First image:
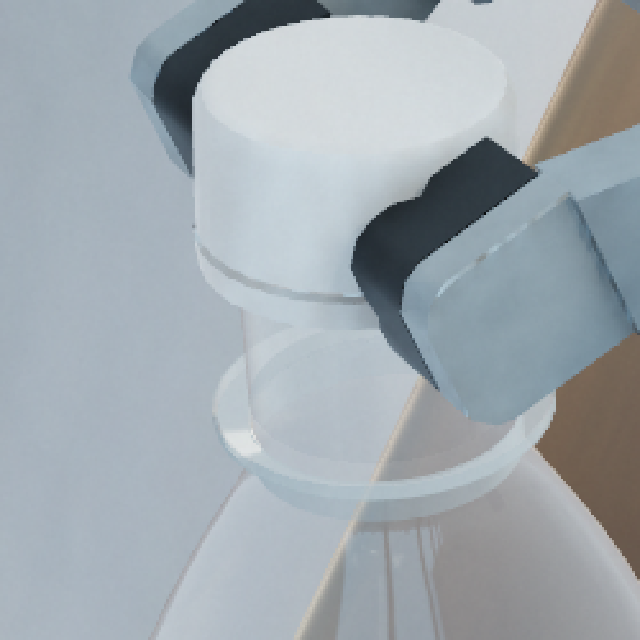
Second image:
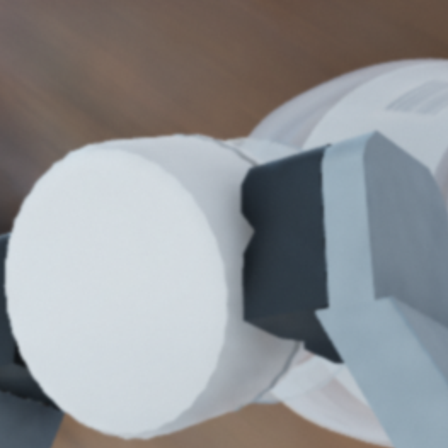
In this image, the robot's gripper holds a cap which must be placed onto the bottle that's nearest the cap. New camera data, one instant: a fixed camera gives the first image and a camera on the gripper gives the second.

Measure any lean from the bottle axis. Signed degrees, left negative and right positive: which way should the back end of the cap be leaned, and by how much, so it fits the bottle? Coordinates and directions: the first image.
-3°
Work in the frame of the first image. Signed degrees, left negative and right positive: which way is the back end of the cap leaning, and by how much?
+3°
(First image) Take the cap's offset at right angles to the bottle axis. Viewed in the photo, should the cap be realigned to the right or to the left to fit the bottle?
Right
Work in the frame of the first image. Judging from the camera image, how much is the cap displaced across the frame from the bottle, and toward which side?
1.2 mm toward the left
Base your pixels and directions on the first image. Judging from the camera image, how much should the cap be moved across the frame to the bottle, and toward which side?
1.2 mm toward the right
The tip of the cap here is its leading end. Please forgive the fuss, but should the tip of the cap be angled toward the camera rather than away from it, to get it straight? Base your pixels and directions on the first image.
No
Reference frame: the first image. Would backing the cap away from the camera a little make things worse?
Yes
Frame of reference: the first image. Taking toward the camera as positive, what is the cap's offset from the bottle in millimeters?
-2.1 mm
